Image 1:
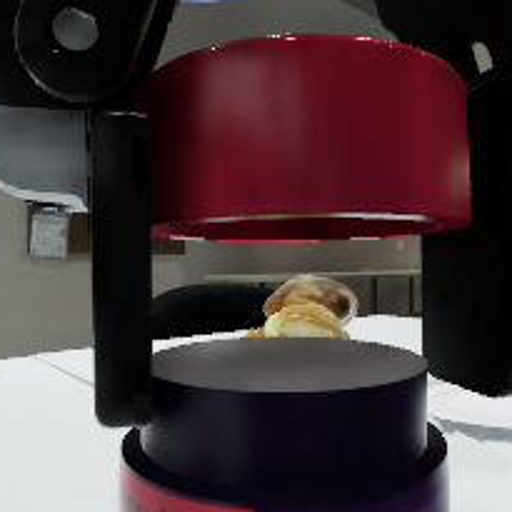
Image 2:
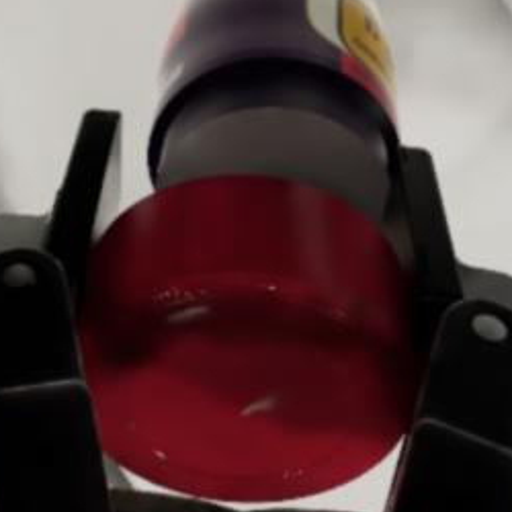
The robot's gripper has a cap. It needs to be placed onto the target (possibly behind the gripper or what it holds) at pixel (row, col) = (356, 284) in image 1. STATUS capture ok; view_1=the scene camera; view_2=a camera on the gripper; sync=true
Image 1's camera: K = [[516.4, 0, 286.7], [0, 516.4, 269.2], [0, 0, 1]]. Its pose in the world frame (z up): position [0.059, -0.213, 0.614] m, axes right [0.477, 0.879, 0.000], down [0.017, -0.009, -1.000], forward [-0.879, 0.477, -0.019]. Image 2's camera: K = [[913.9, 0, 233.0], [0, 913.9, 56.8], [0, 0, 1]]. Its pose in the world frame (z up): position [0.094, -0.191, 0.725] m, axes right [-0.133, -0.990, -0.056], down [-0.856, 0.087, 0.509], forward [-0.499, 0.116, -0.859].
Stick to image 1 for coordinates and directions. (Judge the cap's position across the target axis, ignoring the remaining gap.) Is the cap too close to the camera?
No.

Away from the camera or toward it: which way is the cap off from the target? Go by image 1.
away

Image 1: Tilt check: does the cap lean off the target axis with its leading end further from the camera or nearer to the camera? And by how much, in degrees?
nearer, 1 degree
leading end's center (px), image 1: [302, 231]
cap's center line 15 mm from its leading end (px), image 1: [300, 137]
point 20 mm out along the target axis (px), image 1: [284, 224]
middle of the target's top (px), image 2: [272, 206]
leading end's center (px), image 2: [245, 295]
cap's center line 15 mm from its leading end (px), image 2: [241, 372]
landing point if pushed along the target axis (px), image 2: [250, 216]
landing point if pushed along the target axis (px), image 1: [302, 352]
